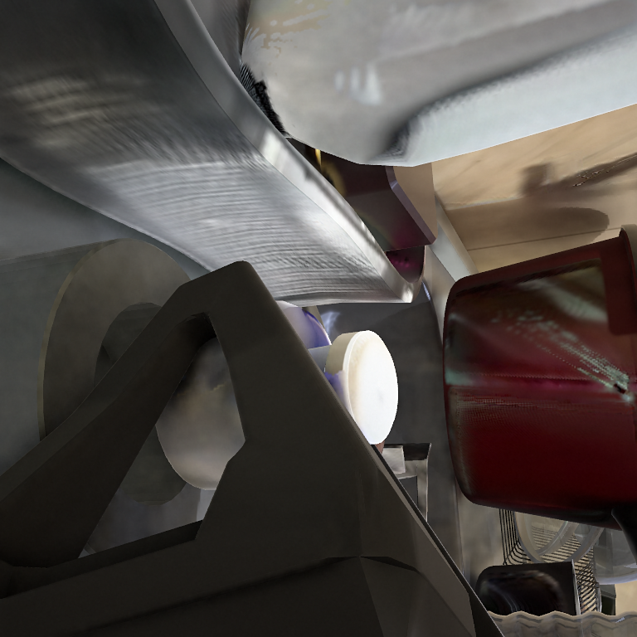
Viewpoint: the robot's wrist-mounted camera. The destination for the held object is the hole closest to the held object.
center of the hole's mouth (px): x=155, y=401
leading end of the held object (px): x=212, y=399
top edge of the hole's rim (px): x=148, y=302
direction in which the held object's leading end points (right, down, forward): [-0.87, 0.11, 0.48]
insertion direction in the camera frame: [-0.94, 0.12, 0.32]
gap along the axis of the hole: 10.8 mm
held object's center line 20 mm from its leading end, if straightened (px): x=313, y=390
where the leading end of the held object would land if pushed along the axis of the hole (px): x=161, y=404

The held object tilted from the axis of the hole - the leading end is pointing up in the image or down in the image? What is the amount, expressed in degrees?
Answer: 1° up

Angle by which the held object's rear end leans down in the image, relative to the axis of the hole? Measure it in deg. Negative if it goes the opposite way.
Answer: 1

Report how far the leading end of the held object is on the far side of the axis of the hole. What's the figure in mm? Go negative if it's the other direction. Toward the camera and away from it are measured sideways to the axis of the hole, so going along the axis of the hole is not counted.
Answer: 2.1

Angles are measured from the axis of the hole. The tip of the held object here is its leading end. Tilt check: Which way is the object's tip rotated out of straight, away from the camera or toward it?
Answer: The tip is rotated 10° away from the camera.

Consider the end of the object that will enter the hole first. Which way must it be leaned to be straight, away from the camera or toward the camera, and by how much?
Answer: Toward the camera, 10°
